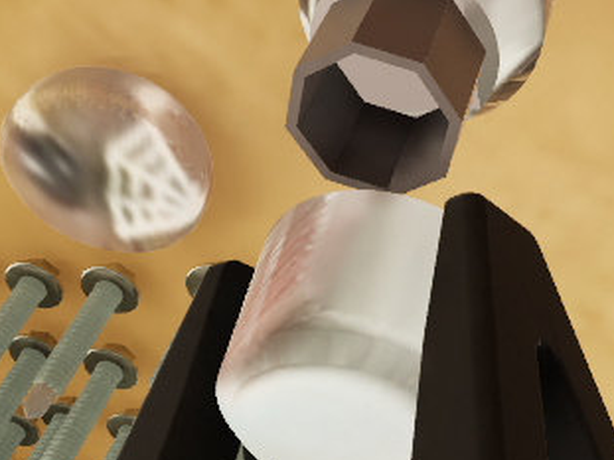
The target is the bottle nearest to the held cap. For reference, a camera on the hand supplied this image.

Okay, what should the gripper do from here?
Tilt the held cap's rear end 3° left and 5° closer to the camera, pivoting on its leading end. Shift the held cap 8 mm left and 4 mm closer to the camera. Then guide it straight on.
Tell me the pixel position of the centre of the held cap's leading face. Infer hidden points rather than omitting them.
(386, 281)
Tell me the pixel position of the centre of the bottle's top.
(371, 124)
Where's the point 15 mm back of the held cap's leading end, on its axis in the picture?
(355, 391)
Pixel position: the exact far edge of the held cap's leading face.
(354, 351)
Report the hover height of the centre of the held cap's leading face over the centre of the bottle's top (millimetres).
20
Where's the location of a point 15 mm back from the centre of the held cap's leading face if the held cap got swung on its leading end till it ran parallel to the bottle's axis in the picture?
(349, 381)
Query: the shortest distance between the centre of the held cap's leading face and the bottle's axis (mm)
9
